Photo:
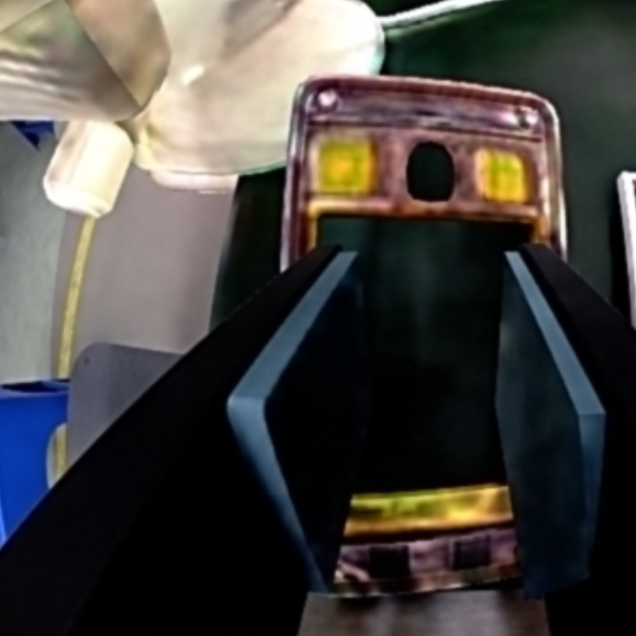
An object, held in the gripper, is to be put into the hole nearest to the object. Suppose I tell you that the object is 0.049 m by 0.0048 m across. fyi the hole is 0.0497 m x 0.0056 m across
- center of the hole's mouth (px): (441, 582)
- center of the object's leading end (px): (432, 584)
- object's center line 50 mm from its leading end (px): (430, 336)
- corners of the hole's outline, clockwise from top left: (327, 567), (557, 567), (562, 583), (321, 584)
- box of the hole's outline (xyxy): [321, 567, 562, 584]
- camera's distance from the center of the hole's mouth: 9.2 cm
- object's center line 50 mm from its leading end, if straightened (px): (426, 341)

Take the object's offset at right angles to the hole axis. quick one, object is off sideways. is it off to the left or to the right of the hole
to the left

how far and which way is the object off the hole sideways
1.9 mm left

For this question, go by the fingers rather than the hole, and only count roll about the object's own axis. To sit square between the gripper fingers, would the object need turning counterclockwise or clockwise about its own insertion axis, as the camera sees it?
Clockwise

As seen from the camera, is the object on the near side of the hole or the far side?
near

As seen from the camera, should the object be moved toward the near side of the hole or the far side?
far

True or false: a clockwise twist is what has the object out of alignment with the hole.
False

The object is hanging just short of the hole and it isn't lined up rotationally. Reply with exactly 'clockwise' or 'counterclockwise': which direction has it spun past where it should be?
counterclockwise

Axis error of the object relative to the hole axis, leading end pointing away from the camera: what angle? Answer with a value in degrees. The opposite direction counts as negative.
-7

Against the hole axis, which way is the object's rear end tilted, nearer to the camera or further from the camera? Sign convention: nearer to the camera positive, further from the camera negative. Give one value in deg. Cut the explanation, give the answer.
-7
